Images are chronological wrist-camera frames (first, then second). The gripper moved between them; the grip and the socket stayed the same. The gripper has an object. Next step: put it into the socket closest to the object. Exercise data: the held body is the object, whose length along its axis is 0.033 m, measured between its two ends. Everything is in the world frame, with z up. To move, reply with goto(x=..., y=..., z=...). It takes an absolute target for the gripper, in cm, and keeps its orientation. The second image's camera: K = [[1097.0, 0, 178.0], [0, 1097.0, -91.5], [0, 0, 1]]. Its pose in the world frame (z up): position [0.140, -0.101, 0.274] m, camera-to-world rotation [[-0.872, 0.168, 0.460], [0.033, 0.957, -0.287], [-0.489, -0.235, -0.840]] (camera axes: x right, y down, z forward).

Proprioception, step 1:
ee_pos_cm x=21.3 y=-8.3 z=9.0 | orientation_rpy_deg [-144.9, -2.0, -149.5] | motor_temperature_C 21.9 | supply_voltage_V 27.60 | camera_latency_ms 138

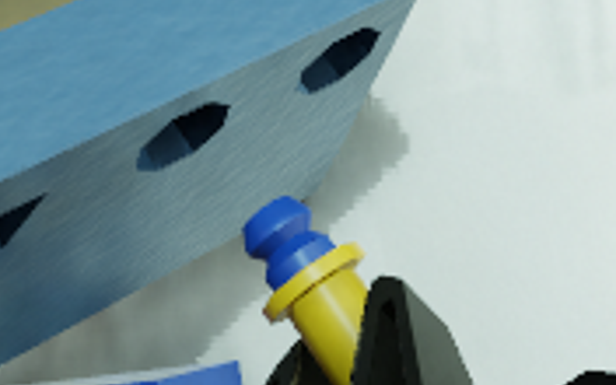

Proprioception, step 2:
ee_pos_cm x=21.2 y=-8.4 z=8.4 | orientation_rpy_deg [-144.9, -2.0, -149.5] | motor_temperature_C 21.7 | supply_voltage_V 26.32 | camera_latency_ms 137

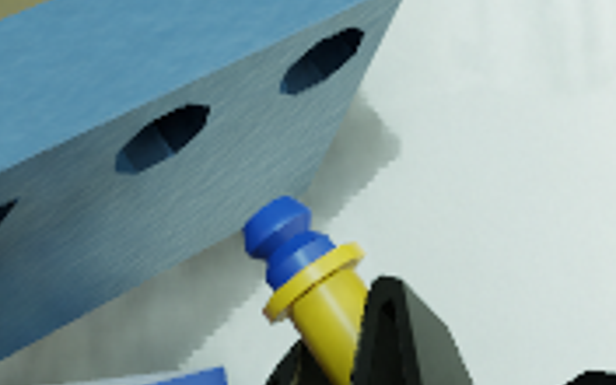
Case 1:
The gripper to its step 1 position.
goto(x=21.3, y=-8.3, z=9.0)
